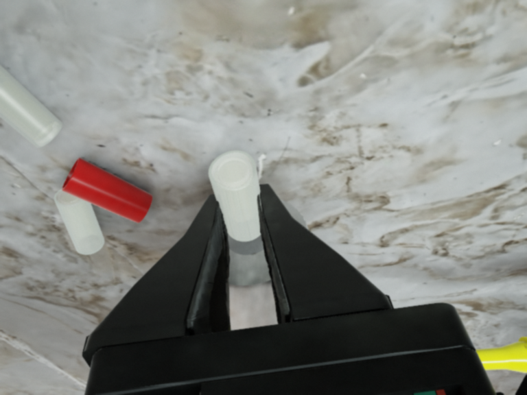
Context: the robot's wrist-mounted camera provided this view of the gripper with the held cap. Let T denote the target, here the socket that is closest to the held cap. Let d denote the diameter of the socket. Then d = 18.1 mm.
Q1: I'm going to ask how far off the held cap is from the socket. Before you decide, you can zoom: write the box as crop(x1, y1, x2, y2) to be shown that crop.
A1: crop(170, 110, 390, 330)
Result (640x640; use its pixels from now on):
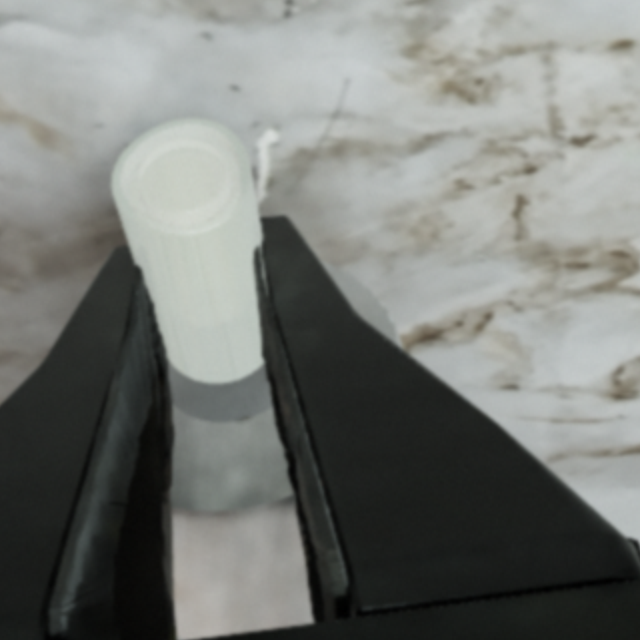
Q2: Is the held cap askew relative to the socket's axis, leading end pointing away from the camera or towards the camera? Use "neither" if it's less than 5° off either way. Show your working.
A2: Leading end at (219, 330)
30 mm back along its center line: (189, 206)
If it were straight, that would be at (177, 152)
The difference has a component of 47.4 px towards the camera
At about 5.85 px/mm, that's 47.4 / 5.85 = 8.1 mm
Its back end leans asin(8.1 / 30) = 16° that way, so its leading end points away from the camera
Final answer: away
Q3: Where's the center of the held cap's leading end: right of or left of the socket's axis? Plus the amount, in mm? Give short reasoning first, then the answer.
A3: Leading end at (219, 330), socket at (230, 368)
Gap along the axis ≈ 7.6 mm
Pushed straight in, it lands at (228, 368)
Its miss has a component of 2.0 px left
Scale that way ≈ 7.59 px/mm
Offset = 2.0 / 7.59 = 0.3 mm
Final answer: 0.3 mm left
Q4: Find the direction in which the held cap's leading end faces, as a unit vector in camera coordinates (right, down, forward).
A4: [0.07, 0.50, 0.86]
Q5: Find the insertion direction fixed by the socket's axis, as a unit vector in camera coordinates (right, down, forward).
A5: [0.13, 0.71, 0.70]
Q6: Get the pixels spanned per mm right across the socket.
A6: 7.6
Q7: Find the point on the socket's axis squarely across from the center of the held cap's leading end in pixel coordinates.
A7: (221, 329)
